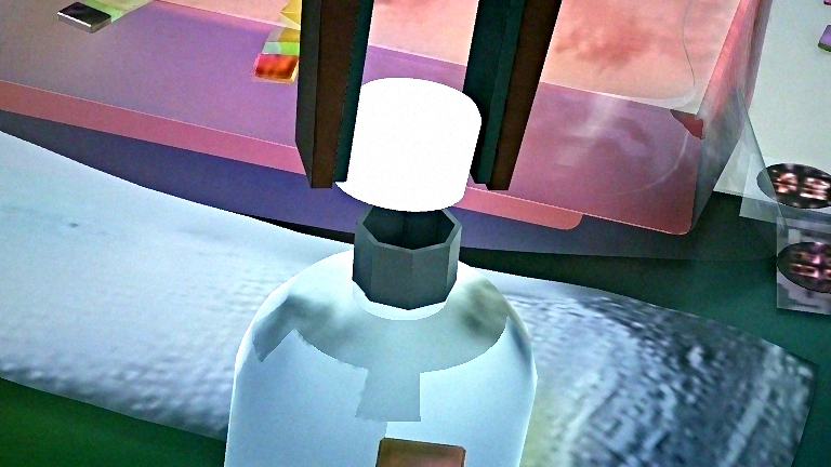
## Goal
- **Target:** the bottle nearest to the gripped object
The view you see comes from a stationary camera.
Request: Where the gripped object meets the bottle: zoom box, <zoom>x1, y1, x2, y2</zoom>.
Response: <zoom>220, 90, 520, 390</zoom>
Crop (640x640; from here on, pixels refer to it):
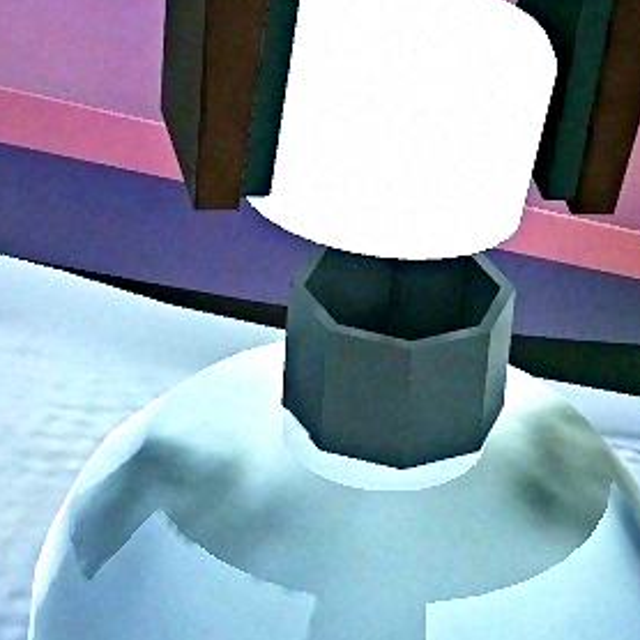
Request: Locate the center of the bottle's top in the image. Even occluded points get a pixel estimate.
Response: [401, 286]
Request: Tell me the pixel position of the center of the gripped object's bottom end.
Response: [381, 195]
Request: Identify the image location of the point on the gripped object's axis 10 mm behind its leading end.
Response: [395, 103]
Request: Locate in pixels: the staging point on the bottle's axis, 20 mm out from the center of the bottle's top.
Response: [414, 120]
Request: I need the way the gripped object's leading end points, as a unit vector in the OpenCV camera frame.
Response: [-0.14, 0.89, 0.44]
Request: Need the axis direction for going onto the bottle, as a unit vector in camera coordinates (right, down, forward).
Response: [-0.07, 0.84, 0.54]
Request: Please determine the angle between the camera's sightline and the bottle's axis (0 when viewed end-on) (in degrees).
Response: 58
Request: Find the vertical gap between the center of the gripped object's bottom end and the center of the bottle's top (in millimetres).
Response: 18.8
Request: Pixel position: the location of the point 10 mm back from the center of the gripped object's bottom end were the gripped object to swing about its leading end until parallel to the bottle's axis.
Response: [388, 108]
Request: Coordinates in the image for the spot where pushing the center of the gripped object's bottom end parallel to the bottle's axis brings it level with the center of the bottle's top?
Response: [369, 353]
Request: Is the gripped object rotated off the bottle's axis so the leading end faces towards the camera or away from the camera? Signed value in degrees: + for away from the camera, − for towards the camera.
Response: -6
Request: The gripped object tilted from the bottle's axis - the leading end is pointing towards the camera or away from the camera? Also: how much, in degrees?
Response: 6 degrees towards
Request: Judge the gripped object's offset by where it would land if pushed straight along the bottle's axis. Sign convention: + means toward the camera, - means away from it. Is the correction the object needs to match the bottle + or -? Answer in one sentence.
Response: The correction is -.
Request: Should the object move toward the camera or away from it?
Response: away
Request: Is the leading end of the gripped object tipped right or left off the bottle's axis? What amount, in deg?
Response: 4 degrees left
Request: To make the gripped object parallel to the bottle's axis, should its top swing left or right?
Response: left
